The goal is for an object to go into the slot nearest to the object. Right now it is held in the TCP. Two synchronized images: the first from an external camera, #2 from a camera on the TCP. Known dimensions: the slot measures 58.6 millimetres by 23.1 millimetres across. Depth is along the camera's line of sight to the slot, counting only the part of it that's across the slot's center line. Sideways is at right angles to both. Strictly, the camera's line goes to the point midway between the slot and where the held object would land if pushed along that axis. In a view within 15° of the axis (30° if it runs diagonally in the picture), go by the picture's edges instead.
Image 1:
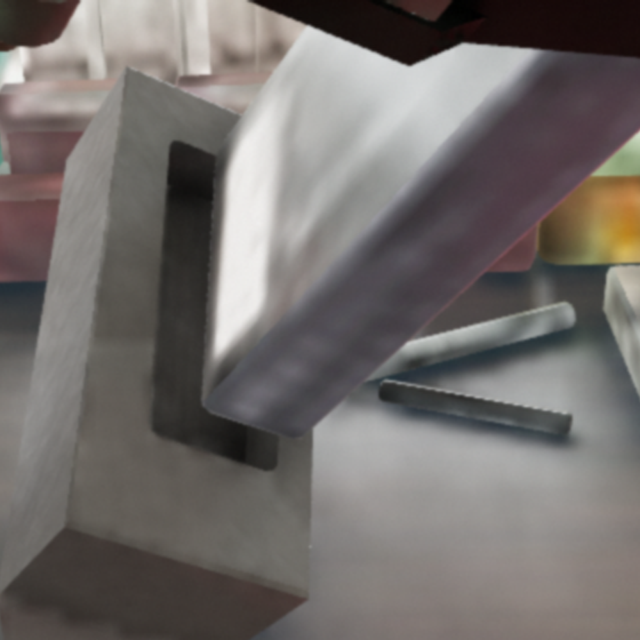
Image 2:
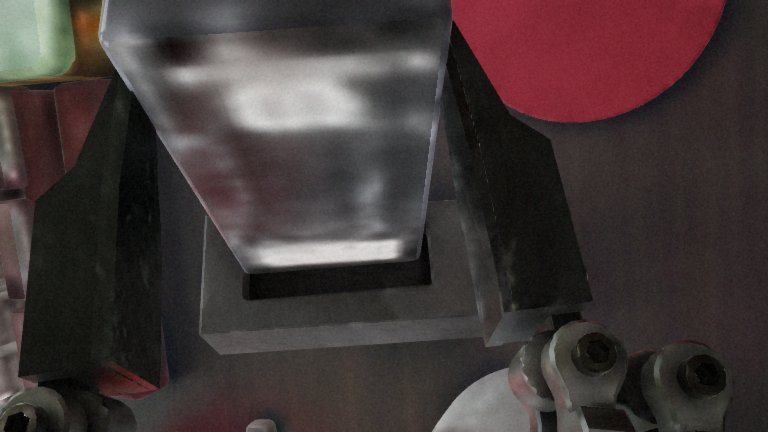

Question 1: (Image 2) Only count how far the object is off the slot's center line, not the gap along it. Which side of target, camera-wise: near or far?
Far.

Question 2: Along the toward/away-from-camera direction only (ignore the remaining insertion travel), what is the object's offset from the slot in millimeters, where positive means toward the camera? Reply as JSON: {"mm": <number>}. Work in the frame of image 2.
{"mm": -5}

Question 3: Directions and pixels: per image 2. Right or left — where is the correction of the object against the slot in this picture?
Right
